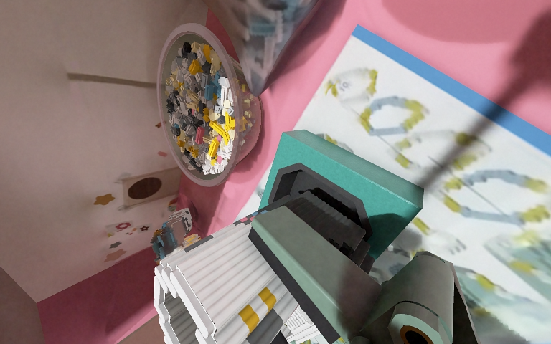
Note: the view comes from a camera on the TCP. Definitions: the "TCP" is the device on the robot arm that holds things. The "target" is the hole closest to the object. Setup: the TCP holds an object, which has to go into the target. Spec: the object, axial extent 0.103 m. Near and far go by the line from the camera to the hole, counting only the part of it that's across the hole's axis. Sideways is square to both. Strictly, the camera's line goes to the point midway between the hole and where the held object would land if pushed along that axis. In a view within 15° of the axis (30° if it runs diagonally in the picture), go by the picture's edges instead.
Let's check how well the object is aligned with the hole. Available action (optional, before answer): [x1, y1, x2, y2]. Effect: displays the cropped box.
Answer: [150, 24, 470, 344]
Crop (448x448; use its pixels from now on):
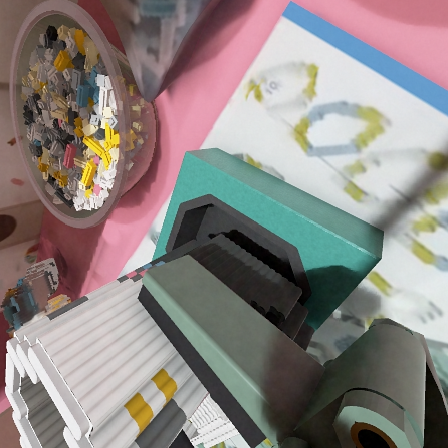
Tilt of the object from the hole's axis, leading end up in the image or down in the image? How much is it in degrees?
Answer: down, 1°
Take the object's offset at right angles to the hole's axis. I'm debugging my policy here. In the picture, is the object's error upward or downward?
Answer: Downward
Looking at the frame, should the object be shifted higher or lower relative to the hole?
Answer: Higher
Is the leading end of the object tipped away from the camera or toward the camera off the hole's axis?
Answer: away
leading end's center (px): [233, 300]
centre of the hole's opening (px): [224, 266]
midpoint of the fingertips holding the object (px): [128, 323]
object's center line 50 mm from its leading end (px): [181, 353]
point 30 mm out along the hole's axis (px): [197, 289]
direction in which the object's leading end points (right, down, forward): [0.62, -0.18, 0.77]
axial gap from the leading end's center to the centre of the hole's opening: 12.2 mm
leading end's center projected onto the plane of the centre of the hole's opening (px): [242, 290]
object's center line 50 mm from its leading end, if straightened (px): [180, 358]
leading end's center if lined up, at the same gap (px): [214, 275]
